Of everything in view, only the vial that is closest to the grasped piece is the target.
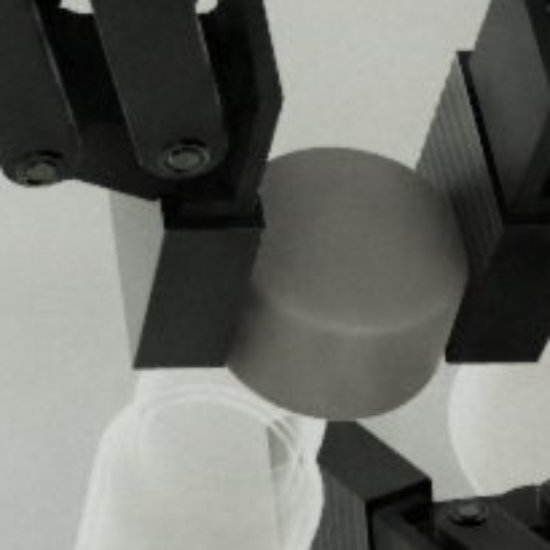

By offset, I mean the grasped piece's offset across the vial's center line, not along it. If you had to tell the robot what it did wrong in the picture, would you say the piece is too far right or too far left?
I'd say it's too far right.
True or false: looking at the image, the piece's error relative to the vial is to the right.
True
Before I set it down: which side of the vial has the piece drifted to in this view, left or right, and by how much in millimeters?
Right, 5.7 millimeters
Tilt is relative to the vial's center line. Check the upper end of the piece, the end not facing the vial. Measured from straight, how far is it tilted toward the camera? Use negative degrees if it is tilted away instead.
-3°
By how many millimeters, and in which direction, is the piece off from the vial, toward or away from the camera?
6.2 mm away from the camera
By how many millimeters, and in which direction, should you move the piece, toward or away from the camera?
6.2 mm toward the camera
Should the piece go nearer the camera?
Yes
